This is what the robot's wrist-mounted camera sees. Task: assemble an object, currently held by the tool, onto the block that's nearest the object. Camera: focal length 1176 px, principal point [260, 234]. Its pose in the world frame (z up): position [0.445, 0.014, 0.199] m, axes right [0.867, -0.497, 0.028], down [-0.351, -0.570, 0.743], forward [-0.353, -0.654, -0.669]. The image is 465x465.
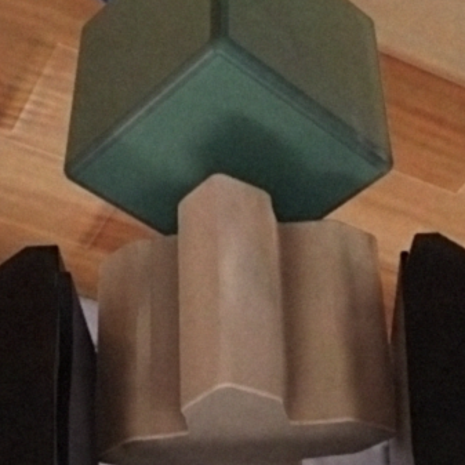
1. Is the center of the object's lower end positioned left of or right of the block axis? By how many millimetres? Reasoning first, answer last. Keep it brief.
Leading end at [237, 250], block at [229, 175]
Gap along the axis ≈ 7.4 mm
Pushed straight on, it lands at [236, 205]
Its miss has a component of 7.2 px right
Scale that way ≈ 8.16 px/mm
Offset = 7.2 / 8.16 = 0.9 mm
So: right, 0.9 mm

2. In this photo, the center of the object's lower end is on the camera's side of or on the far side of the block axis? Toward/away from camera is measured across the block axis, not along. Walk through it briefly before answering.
Leading end at [237, 250], block at [229, 175]
Gap along the axis ≈ 7.4 mm
Pushed straight on, it lands at [236, 205]
Its miss has a component of 29.3 px away from the camera
Scale that way ≈ 5.69 px/mm
Offset = 29.3 / 5.69 = 5.1 mm
So: far side

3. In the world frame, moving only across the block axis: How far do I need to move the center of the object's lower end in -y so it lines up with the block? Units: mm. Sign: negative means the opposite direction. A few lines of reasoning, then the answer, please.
Move right ≈ -0.9 mm, along [0.86, -0.50, 0.00]
Move away from the camera ≈ -5.1 mm, along [-0.50, -0.86, 0.00]
y: -0.9 × -0.5 + -5.1 × -0.86 = 4.8 mm
So: -4.8

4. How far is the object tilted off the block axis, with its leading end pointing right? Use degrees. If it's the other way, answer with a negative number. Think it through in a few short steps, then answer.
Leading end at [237, 250]
20 mm back along its center line: [244, 405]
If it were straight, that would be at [240, 388]
The difference has a component of 3.8 px right
At about 9.1 px/mm, that's 3.8 / 9.1 = 0.4 mm
Its rear end leans asin(0.4 / 20) = 1° that way, so its leading end points left
So: -1

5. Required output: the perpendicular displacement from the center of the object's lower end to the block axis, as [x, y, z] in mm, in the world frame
[1.8, 4.9, 0.0]

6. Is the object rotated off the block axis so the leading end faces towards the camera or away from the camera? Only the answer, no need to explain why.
towards

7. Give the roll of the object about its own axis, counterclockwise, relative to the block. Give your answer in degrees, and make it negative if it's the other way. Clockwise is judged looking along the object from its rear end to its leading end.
6

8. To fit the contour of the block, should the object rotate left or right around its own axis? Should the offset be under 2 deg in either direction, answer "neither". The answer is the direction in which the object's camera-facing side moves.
right

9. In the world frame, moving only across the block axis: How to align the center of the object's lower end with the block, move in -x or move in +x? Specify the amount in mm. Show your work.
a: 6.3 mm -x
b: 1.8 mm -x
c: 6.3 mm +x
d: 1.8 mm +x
Move right ≈ -0.9 mm, along [0.86, -0.50, 0.00]
Move away from the camera ≈ -5.1 mm, along [-0.50, -0.86, 0.00]
x: -0.9 × 0.86 + -5.1 × -0.5 = 1.8 mm
So: d

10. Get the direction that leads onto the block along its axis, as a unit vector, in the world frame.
[0.00, 0.00, -1.00]

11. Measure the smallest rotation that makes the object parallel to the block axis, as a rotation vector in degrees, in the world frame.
[-10, 4, 0]

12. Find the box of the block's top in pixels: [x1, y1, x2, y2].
[57, 40, 400, 284]

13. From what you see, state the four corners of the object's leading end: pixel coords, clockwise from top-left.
[95, 264], [216, 169], [382, 235], [255, 315]

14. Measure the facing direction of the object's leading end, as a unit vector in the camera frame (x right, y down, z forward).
[-0.05, -0.86, 0.52]

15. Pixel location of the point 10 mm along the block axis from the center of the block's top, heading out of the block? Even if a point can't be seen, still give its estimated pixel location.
[230, 237]

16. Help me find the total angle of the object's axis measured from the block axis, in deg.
11 deg
